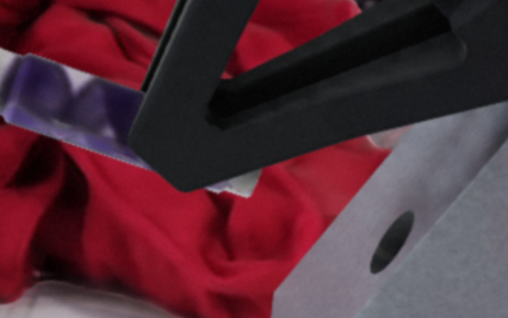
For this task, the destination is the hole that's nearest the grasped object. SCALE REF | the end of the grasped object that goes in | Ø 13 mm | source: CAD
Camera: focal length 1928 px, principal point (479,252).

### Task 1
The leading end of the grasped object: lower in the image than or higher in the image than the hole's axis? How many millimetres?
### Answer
2.1 mm lower
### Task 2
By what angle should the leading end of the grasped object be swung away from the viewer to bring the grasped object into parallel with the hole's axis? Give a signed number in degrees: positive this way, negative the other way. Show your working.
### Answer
If it were straight, the grasped object would be seen about 77° from end-on
It's seen about 82° from end-on
Its tail end leans 82 - 77 = 5° away from the viewer, so its leading end points toward the viewer
Answer: 5
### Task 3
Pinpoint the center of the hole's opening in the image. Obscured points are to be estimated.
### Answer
(392,242)
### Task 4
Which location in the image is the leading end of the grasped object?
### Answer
(257,169)
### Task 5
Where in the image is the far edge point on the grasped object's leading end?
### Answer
(254,166)
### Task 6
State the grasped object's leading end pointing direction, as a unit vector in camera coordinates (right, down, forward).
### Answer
[0.91, 0.31, 0.26]
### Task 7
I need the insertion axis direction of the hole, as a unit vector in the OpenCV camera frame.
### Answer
[0.79, 0.52, 0.33]
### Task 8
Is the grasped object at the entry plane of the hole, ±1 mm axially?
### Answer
no
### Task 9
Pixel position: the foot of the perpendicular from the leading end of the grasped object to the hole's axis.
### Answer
(264,159)
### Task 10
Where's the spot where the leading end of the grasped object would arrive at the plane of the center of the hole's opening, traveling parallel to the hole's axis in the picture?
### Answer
(385,251)
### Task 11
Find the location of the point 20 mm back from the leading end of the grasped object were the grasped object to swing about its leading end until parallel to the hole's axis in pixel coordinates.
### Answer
(166,110)
